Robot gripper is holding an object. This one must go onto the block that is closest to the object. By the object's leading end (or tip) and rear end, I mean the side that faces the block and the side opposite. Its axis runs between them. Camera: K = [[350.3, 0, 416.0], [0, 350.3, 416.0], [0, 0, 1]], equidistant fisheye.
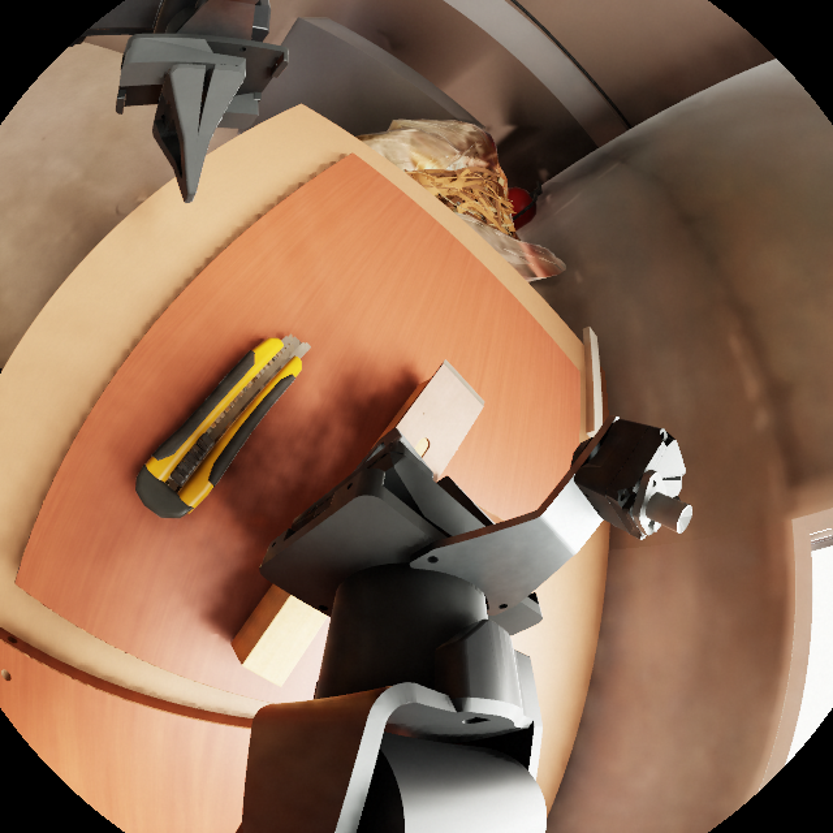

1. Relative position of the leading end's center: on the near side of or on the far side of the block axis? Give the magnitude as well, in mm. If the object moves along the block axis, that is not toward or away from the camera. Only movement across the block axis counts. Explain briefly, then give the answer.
Leading end at (397, 480), block at (378, 502)
Gap along the axis ≈ 21.1 mm
Pushed straight on, it lands at (378, 484)
Its miss has a component of 3.7 px to the far side
Scale that way ≈ 1.31 px/mm
Offset = 3.7 / 1.31 = 2.8 mm
Answer: far side, 2.8 mm

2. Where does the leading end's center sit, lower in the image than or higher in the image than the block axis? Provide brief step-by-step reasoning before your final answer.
Leading end at (397, 480), block at (378, 502)
Gap along the axis ≈ 21.1 mm
Pushed straight on, it lands at (378, 484)
Its miss has a component of 18.4 px toward the top of the picture
Scale that way ≈ 1.54 px/mm
Offset = 18.4 / 1.54 = 11.9 mm
Answer: higher

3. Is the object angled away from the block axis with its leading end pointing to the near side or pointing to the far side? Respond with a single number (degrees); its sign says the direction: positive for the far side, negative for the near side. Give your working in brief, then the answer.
If it were straight, the object would be seen about 36° from end-on
It's seen about 27° from end-on
Its rear end leans 36 - 27 = 9° to the near side, so its leading end points to the far side
Answer: 9

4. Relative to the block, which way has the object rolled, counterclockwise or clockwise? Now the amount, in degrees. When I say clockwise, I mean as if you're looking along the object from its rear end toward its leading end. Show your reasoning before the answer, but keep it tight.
Across its leading end, its midline runs from (315, 595) to (465, 380)
Matched to the block, that would run from (307, 589) to (470, 387)
So it's rolled about 4° counterclockwise
Answer: counterclockwise, 4°

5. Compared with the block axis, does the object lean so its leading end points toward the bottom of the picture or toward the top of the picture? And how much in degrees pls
up, 10°

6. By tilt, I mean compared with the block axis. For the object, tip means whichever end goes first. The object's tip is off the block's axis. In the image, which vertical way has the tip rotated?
Up

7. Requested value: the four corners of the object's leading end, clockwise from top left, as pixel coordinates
(445, 358), (484, 401), (345, 611), (285, 576)

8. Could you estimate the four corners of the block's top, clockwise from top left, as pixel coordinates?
(447, 368), (466, 392), (281, 688), (240, 665)

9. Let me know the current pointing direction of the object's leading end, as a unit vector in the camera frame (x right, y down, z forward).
[-0.49, 0.09, 0.86]

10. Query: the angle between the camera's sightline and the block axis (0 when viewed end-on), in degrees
32°

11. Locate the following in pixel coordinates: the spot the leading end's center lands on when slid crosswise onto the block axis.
(397, 500)
